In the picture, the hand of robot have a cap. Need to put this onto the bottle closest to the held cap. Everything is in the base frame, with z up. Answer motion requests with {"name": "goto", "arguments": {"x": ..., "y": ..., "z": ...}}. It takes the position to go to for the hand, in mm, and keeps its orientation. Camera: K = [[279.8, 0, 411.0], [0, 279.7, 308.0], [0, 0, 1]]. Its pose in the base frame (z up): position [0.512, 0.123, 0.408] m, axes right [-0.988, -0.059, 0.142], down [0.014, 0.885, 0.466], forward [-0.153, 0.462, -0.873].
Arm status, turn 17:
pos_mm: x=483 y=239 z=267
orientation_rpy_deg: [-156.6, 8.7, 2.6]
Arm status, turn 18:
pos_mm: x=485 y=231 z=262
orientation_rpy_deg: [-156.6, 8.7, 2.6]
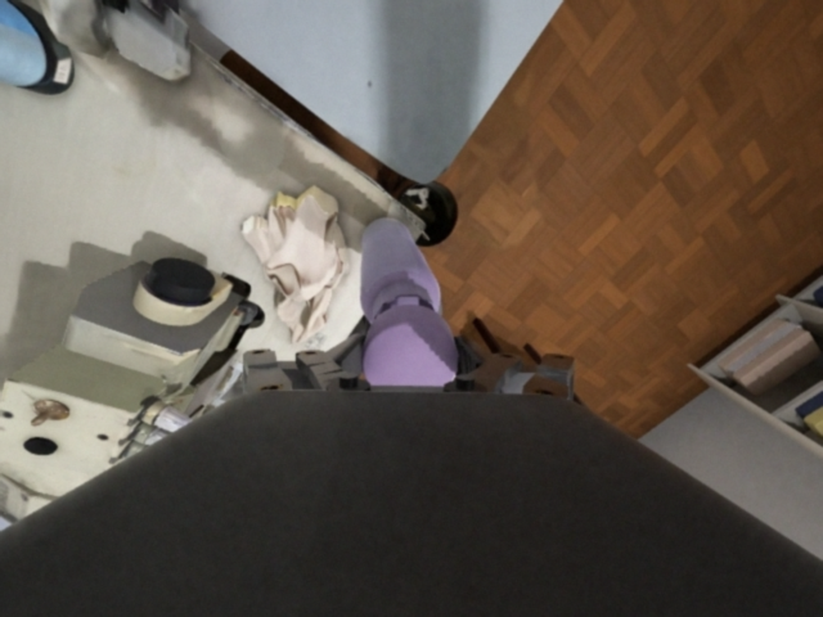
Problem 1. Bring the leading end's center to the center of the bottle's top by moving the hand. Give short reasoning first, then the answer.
Now at x=485 y=231 z=262
Move by x=-2 y=2 z=-28
x: 485 - 2 = 483
y: 231 + 2 = 233
z: 262 - 28 = 234
=> {"name": "goto", "arguments": {"x": 483, "y": 233, "z": 234}}
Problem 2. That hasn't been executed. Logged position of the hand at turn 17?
x=483 y=239 z=267
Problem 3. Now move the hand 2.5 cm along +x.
{"name": "goto", "arguments": {"x": 510, "y": 231, "z": 262}}
